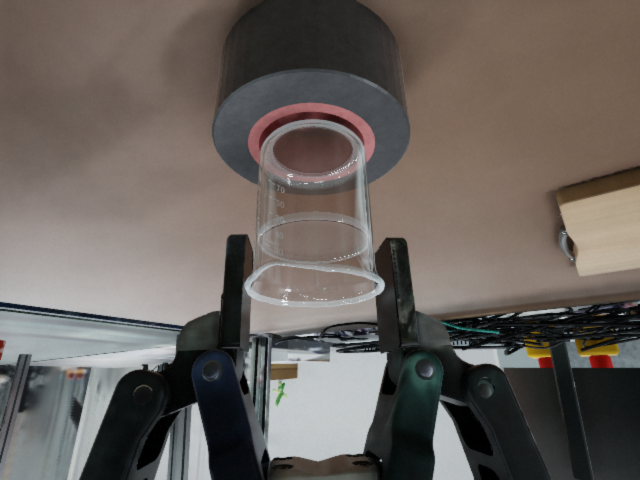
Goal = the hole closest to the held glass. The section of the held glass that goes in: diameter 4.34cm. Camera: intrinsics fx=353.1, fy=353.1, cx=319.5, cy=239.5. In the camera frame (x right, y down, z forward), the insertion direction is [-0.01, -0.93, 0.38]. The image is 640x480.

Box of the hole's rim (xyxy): [259, 111, 364, 177]
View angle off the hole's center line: 53.5 deg
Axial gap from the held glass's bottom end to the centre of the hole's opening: 2 mm
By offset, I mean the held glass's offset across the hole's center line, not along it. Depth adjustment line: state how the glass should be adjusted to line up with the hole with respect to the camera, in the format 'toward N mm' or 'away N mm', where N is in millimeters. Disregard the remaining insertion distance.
away 2 mm
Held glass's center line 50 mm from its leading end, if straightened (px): (313, 264)
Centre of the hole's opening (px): (311, 148)
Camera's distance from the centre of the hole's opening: 15.5 cm
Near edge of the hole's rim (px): (311, 111)
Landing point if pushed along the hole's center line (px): (313, 146)
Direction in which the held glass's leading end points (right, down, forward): [-0.02, -0.92, 0.40]
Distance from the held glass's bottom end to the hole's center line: 2 mm
